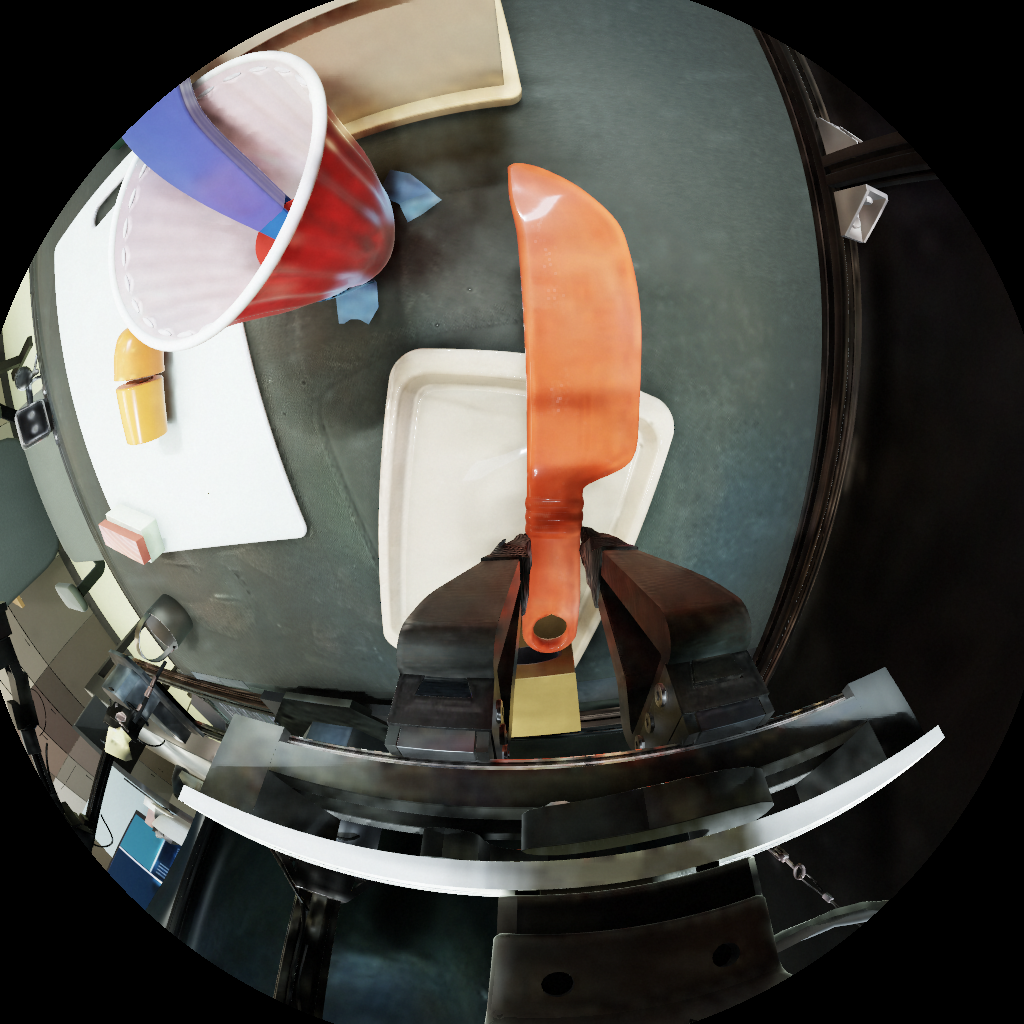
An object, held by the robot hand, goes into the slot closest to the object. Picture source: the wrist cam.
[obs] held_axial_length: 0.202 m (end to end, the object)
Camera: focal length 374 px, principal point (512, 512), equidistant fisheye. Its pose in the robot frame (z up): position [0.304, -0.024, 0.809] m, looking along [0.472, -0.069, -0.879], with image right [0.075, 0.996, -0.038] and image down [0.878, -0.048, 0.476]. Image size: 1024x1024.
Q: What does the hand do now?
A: Swing the object's tail end 11° left and 2° to the near side, pivoting on its leading end. Move the object 0.88 cm left. Then push it straight in.

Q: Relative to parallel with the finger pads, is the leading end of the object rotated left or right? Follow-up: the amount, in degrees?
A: Left, 4°

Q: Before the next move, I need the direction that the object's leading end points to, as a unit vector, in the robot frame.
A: [0.99, -0.08, 0.07]

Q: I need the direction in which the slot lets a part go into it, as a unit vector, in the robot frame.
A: [0.99, 0.10, 0.00]

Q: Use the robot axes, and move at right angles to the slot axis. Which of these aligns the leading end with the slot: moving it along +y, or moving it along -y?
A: -y

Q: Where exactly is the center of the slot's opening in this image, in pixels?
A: (530, 655)

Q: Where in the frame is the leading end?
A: (547, 649)

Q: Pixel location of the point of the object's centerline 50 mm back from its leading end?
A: (555, 562)

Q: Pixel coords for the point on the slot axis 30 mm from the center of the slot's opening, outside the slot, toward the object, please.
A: (519, 611)

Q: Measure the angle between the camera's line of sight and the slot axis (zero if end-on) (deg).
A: 40°

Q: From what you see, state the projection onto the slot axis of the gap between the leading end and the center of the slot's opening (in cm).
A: 0.08 cm

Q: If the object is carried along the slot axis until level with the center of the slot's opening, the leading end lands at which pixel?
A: (547, 650)

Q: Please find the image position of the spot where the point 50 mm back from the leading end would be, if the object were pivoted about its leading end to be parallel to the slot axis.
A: (532, 568)
